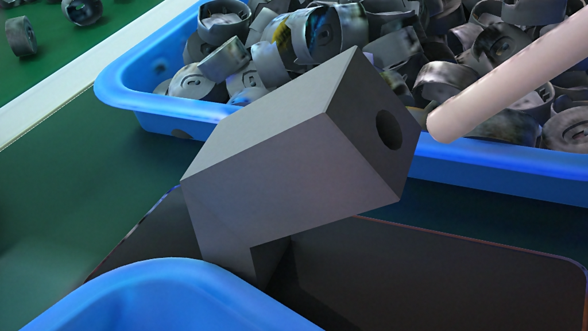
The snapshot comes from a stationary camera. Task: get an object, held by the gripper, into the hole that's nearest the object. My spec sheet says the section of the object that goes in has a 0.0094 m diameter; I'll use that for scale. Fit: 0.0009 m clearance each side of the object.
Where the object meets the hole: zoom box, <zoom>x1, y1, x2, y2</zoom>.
<zoom>278, 0, 588, 310</zoom>
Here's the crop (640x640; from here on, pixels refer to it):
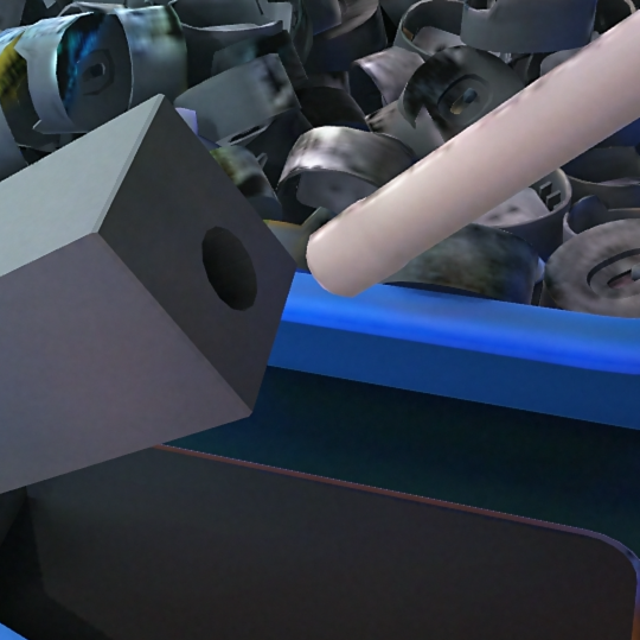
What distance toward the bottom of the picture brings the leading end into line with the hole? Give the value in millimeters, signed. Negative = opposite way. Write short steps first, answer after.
Leading end at x=326, y=269, hole at x=230, y=268
Gap along the axis ≈ 11.2 mm
Pushed straight in, it lands at x=250, y=299
Its miss has a component of 35.9 px toward the bottom of the picture
Scale that way ≈ 8.06 px/mm
Offset = 35.9 / 8.06 = 4.5 mm
=> -4.5
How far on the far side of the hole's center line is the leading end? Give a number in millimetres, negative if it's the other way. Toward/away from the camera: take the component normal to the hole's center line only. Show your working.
Leading end at x=326, y=269, hole at x=230, y=268
Gap along the axis ≈ 11.2 mm
Pushed straight in, it lands at x=250, y=299
Its miss has a component of 7.3 px further from the camera
Scale that way ≈ 4.22 px/mm
Offset = 7.3 / 4.22 = 1.7 mm
=> 1.7
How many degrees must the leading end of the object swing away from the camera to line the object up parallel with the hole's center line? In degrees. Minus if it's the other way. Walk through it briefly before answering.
If it were straight, the object would be seen about 63° from end-on
It's seen about 59° from end-on
Its rear end leans 63 - 59 = 4° nearer to the camera, so its leading end points further from the camera
=> -4
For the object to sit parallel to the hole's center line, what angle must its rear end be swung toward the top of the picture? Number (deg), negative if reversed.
-11
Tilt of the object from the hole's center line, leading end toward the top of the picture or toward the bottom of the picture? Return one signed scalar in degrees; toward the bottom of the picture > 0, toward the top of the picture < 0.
11
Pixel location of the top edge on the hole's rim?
x=213, y=226
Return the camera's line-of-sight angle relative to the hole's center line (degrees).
59 degrees
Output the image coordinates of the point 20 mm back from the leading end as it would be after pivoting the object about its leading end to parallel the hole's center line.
x=484, y=208
